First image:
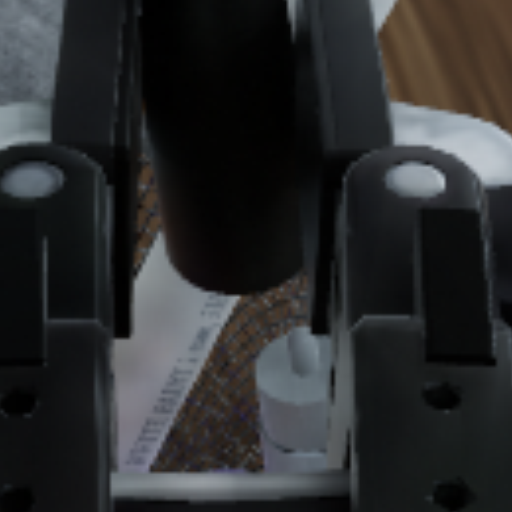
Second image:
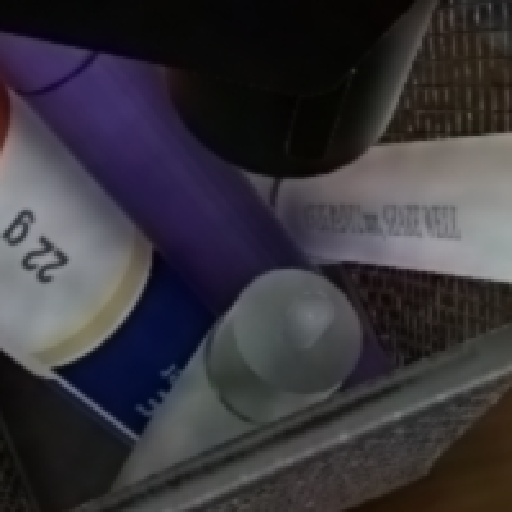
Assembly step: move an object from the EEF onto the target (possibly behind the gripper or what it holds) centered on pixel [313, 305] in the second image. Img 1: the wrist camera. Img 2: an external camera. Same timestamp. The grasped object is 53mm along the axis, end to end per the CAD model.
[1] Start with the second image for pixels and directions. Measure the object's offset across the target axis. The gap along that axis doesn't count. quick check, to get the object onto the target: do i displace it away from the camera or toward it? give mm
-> toward the camera, 6.3 mm

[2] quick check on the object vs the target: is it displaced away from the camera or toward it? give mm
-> away from the camera, 6.3 mm

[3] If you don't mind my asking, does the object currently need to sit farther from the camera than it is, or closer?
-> closer

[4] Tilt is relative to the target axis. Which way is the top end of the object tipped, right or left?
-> It's tipped right.

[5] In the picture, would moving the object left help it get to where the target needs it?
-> No
